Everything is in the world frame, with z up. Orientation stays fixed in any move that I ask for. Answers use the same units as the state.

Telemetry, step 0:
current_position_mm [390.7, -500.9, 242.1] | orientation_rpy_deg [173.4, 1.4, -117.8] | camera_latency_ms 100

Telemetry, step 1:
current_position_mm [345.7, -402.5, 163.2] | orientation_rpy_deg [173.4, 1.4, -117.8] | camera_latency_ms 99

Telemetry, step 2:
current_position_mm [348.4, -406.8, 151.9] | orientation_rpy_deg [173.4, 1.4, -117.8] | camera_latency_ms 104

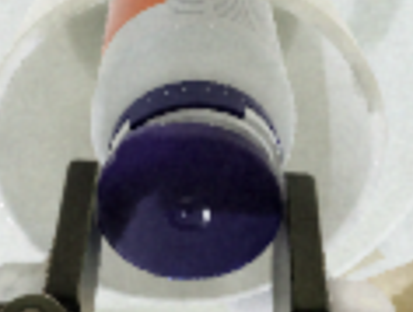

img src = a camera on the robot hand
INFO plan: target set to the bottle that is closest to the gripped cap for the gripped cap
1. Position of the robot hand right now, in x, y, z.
[348.4, -406.8, 151.9]
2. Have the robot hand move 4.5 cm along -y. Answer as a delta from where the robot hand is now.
[0.0, -45.0, 0.0]
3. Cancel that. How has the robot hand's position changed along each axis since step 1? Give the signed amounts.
[2.7, -4.3, -11.3]
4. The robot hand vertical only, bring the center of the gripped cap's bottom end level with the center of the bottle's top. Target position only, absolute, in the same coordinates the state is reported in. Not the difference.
[348.4, -406.8, 144.9]
